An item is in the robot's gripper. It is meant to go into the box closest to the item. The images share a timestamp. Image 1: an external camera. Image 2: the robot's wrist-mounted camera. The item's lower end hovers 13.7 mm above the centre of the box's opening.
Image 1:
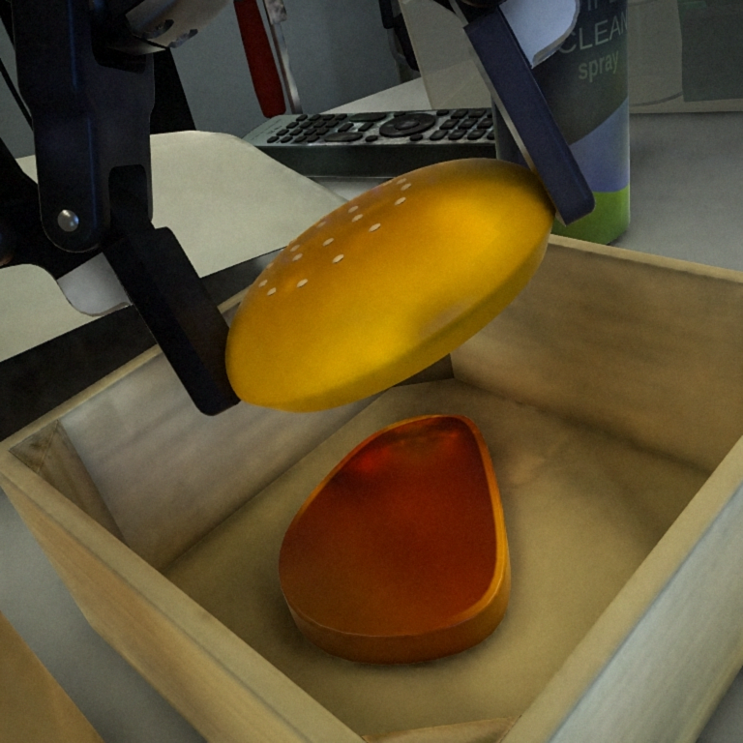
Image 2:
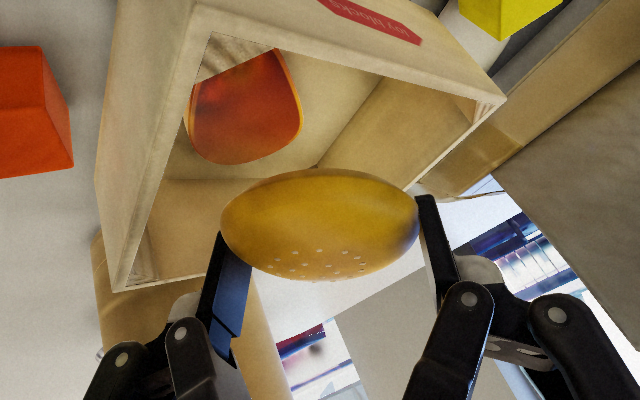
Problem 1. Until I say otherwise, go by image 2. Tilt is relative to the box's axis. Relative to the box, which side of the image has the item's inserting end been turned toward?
Right

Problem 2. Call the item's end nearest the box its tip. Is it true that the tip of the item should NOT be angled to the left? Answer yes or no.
no

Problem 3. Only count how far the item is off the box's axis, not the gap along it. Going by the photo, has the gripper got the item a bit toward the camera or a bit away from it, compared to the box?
A bit toward the camera, 6.7 mm.

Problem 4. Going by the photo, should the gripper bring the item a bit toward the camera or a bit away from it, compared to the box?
A bit away from the camera, 6.7 mm.

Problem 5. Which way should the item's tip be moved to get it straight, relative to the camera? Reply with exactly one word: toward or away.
toward
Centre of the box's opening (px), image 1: (405, 380)
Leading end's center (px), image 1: (394, 306)
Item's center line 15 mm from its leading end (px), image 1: (356, 245)
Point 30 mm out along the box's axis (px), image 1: (377, 251)
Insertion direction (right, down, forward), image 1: [0.19, 0.80, 0.57]
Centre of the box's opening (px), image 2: (309, 196)
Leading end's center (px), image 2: (320, 217)
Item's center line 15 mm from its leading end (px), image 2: (322, 253)
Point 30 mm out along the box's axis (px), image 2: (339, 259)
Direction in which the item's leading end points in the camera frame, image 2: [-0.05, -0.85, 0.52]
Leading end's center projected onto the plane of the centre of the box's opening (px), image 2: (306, 189)
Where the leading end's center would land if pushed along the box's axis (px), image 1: (406, 361)
